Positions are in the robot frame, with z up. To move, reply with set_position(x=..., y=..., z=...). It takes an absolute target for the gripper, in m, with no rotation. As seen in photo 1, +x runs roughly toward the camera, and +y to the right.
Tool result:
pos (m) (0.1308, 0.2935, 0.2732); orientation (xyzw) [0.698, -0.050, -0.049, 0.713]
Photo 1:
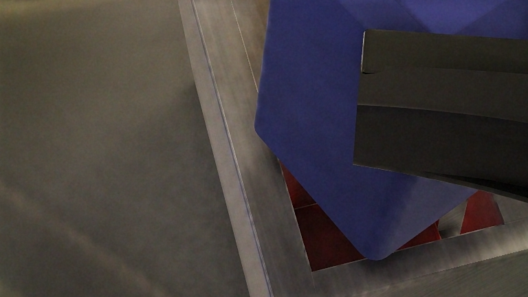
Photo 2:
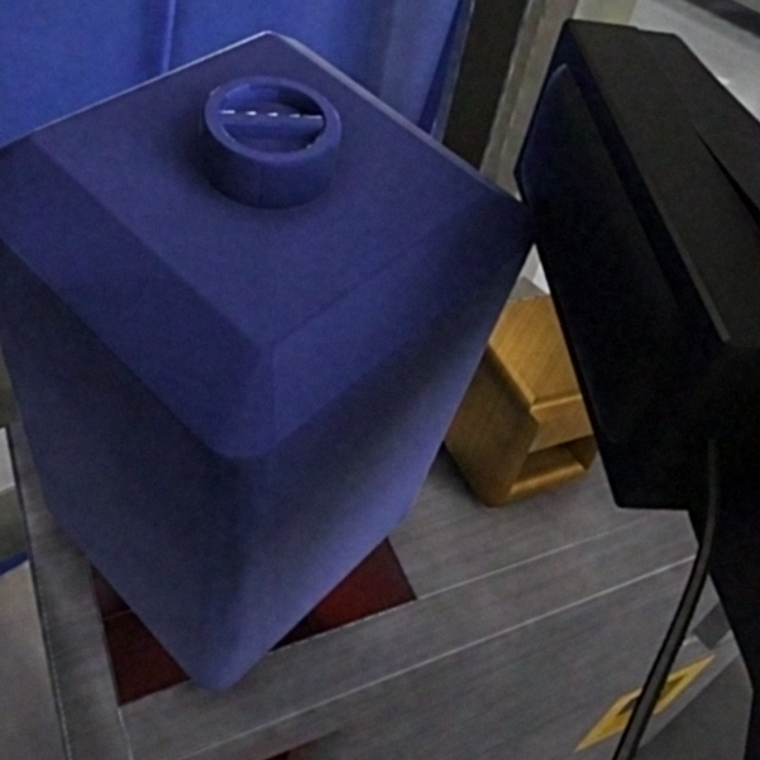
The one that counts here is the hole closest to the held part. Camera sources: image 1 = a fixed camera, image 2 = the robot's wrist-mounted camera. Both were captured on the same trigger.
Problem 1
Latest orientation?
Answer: [0.698, -0.050, -0.049, 0.713]

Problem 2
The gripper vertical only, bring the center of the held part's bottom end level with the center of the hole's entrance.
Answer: set_position(x=0.1308, y=0.2935, z=0.2660)
